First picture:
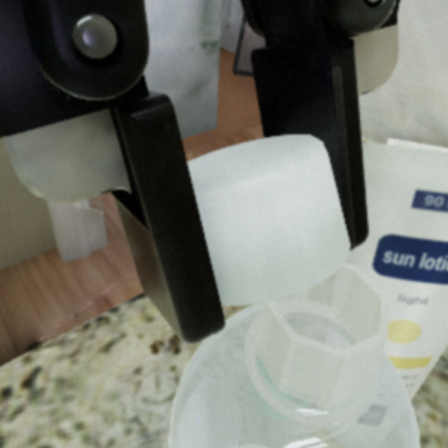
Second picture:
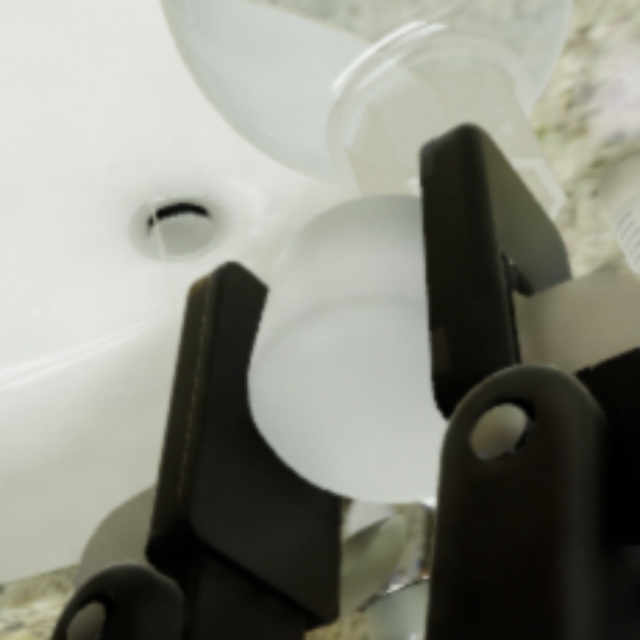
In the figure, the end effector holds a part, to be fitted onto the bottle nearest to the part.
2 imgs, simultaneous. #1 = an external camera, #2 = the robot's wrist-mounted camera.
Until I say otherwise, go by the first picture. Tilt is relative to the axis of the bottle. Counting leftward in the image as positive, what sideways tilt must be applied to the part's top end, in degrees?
-23°
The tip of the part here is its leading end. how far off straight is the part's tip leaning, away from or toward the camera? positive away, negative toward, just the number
-16°
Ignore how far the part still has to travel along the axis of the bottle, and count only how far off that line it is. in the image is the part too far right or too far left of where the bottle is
too far left
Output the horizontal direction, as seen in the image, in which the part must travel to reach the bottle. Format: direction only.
right
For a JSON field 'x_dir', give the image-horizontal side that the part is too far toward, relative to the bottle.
left
